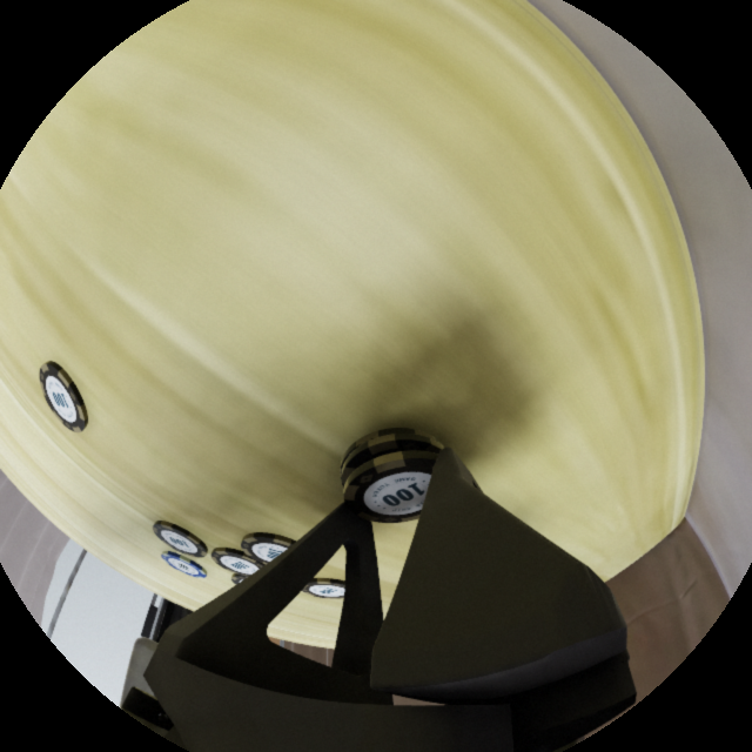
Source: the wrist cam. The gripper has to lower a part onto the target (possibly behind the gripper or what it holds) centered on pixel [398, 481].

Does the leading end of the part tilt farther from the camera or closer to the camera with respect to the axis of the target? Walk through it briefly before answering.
If it were straight, the part would be seen about 52° from end-on
It's seen about 56° from end-on
Its back end leans 56 - 52 = 4° farther from the camera, so its leading end points closer to the camera
So: closer
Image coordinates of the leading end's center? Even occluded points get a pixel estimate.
(401, 488)
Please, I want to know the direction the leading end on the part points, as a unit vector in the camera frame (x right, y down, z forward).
[-0.09, -0.54, 0.83]
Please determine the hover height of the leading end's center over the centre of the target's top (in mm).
3.0 mm
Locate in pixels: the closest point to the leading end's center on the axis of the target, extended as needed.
(399, 487)
